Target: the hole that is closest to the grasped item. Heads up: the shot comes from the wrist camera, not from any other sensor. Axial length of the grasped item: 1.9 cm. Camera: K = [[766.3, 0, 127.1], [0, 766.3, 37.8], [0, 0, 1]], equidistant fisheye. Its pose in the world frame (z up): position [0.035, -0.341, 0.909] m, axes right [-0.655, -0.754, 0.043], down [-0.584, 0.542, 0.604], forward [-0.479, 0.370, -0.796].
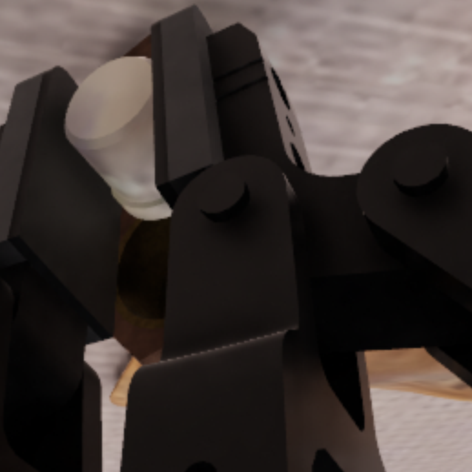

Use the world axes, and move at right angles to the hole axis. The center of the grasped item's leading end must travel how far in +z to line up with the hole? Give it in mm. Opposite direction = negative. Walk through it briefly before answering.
Move down in the image ≈ 11.1 mm, along [0.00, 0.82, 0.58]
Move away from the camera ≈ 2.0 mm, along [0.00, 0.58, -0.82]
z: 11.1 × 0.58 + 2.0 × -0.82 = 4.8 mm
Answer: 4.8
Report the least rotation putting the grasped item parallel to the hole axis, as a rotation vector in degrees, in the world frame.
[0, 0, 12]
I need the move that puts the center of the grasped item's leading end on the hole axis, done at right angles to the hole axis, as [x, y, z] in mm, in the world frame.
[0.0, 10.2, 4.7]
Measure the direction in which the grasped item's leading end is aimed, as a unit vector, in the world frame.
[-0.98, 0.22, 0.00]
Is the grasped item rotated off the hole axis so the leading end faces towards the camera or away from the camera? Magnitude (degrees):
Away, 7 deg
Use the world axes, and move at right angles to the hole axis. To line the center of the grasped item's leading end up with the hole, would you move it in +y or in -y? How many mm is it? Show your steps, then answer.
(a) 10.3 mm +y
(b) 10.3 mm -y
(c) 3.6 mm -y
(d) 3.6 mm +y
Move down in the image ≈ 11.1 mm, along [0.00, 0.82, 0.58]
Move away from the camera ≈ 2.0 mm, along [0.00, 0.58, -0.82]
y: 11.1 × 0.82 + 2.0 × 0.58 = 10.3 mm
Answer: a
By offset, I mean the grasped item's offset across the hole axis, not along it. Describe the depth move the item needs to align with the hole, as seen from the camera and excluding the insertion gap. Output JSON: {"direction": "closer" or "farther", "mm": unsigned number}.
{"direction": "farther", "mm": 2.0}
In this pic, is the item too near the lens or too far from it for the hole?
Too near
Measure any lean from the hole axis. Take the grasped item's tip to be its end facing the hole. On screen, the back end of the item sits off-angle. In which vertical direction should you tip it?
Down
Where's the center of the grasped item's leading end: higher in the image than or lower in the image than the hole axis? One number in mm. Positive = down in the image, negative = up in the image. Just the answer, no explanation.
-11.1
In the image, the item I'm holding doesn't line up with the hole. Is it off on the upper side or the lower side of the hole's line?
upper
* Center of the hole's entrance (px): (167, 257)
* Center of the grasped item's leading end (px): (168, 172)
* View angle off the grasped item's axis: 47 deg
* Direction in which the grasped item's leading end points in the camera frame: [0.48, 0.69, 0.55]
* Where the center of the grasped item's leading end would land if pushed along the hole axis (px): (213, 207)
